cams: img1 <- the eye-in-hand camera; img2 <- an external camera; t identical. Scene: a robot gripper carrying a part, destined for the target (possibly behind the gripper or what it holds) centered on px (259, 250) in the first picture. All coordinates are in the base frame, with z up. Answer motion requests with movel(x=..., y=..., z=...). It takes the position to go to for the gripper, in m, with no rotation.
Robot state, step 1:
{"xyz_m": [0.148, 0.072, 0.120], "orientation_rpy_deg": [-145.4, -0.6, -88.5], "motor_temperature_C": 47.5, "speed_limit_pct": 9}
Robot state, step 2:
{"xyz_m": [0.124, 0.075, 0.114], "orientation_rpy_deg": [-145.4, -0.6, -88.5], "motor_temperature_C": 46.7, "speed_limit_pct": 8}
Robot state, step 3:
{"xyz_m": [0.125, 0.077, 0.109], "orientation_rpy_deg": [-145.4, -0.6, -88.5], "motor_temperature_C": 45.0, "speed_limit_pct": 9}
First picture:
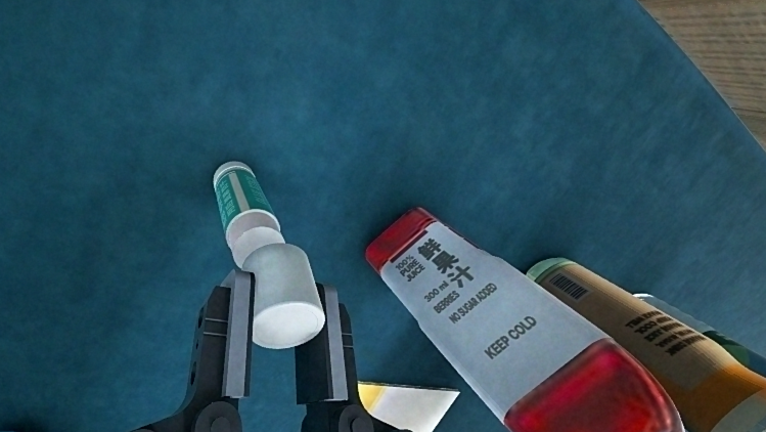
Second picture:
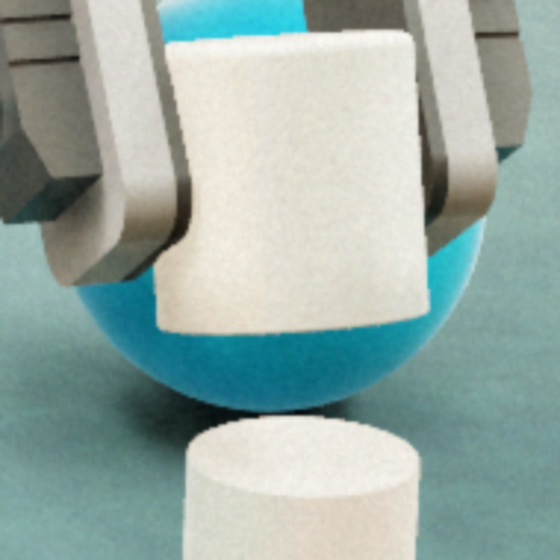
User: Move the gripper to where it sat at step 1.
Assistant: movel(x=0.148, y=0.072, z=0.120)
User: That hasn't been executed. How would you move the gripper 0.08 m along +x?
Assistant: movel(x=0.205, y=0.077, z=0.109)
